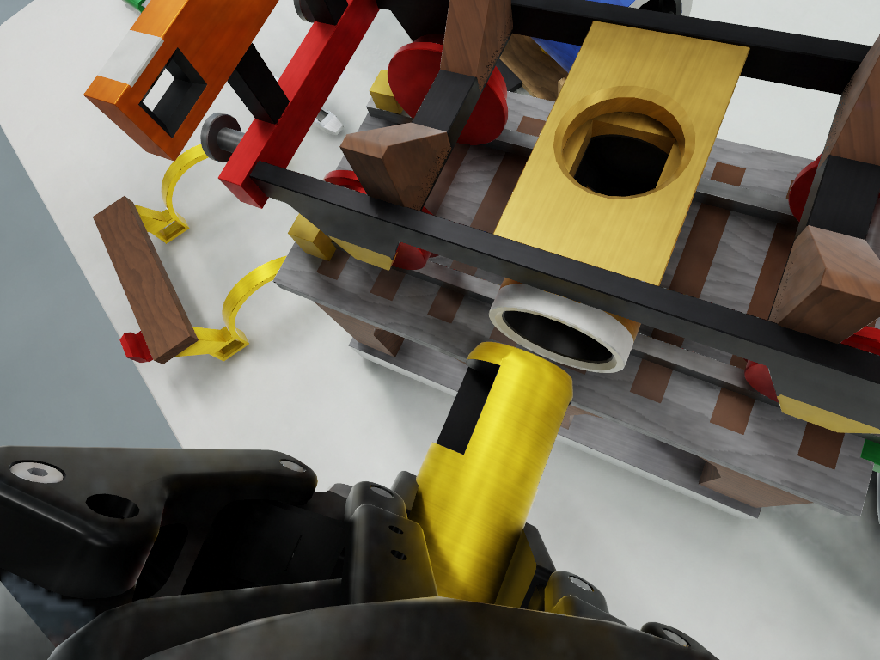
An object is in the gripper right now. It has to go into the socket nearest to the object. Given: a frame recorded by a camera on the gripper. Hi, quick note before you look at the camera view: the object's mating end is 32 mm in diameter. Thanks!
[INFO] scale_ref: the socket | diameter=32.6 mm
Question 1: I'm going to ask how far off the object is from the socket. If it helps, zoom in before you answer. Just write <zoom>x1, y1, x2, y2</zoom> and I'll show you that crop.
<zoom>340, 240, 760, 660</zoom>
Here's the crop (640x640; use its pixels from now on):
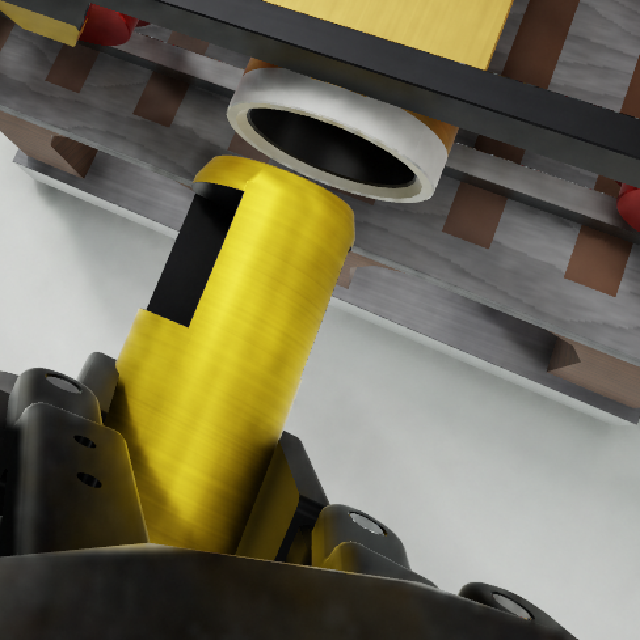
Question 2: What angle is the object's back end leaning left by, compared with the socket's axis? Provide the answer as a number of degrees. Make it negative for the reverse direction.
-1.2
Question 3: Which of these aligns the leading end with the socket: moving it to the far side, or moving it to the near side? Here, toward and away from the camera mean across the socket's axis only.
Near side
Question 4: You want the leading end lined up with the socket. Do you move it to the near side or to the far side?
Near side
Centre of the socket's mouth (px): [326, 153]
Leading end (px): [282, 187]
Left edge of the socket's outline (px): [240, 118]
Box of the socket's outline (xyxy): [241, 109, 417, 194]
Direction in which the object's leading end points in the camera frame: [0.40, -0.89, 0.21]
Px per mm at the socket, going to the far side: 1.4
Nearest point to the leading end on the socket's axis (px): [308, 195]
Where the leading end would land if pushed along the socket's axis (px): [299, 146]
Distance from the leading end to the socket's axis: 5.9 mm
